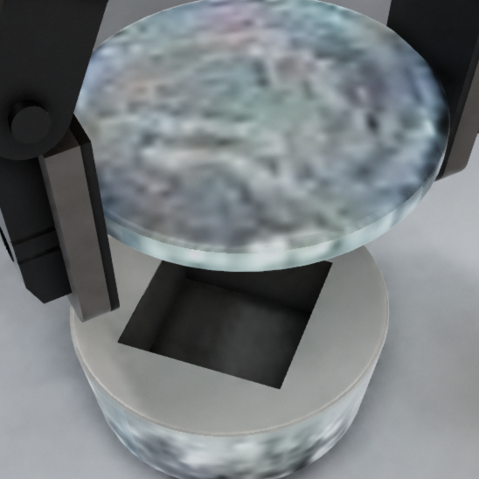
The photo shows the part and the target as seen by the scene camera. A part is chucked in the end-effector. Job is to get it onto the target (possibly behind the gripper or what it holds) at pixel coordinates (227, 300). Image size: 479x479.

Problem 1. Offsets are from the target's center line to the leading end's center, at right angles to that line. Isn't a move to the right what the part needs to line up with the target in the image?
No
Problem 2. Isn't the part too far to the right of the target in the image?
Yes
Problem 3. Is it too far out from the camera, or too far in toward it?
Too far out from the camera, 12.9 mm.
